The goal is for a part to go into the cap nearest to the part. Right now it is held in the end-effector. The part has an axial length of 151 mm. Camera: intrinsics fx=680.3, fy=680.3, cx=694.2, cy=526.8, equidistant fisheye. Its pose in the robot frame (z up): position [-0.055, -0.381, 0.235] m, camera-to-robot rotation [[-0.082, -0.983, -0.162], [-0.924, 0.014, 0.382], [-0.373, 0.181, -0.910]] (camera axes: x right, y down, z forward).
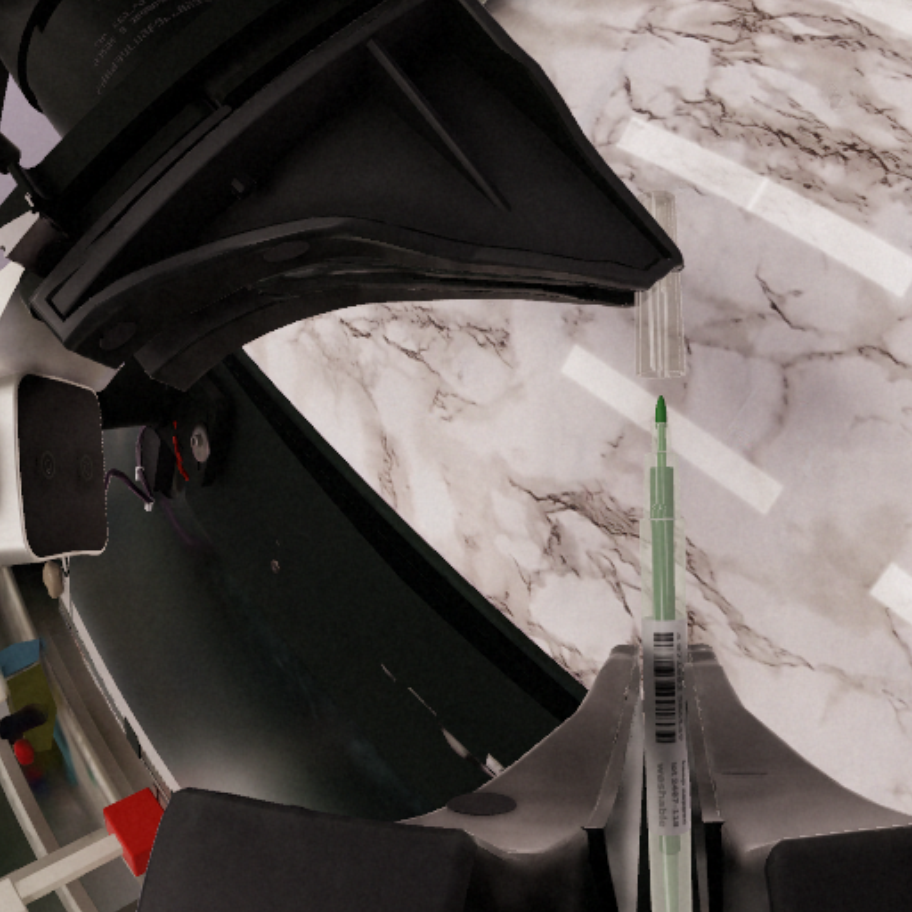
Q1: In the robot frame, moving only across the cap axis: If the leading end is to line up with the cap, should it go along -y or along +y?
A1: -y
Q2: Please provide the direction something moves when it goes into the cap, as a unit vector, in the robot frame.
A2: [0.99, 0.00, -0.11]
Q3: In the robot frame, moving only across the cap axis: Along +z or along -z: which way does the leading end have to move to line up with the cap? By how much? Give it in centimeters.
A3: 0.50 cm +z
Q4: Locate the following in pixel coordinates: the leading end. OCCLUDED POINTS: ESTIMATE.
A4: [660, 395]
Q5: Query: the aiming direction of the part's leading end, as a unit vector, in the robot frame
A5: [0.98, 0.00, -0.17]
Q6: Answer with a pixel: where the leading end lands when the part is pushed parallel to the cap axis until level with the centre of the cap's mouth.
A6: [660, 378]
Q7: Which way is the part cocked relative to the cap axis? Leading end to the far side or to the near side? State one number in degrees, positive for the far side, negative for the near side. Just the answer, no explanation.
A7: +3.2
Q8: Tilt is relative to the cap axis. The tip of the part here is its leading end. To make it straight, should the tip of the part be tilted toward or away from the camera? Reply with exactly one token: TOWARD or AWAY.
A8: TOWARD
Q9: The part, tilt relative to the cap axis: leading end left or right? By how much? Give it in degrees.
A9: 1.5° right
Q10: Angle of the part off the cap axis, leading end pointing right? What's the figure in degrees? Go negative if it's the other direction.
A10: +1.5
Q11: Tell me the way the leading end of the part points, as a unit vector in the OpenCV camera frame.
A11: [-0.02, -1.00, 0.00]
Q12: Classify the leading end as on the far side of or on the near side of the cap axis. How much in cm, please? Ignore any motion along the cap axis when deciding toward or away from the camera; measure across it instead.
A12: Hard to tell from this view: probably between 0.10 cm to the near side and 0.90 cm to the far side. I'd look again from closer, or from another side.
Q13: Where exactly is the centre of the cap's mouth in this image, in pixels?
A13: [660, 374]
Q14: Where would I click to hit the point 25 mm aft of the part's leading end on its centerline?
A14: [662, 509]
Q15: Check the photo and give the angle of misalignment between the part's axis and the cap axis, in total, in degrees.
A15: 3.5
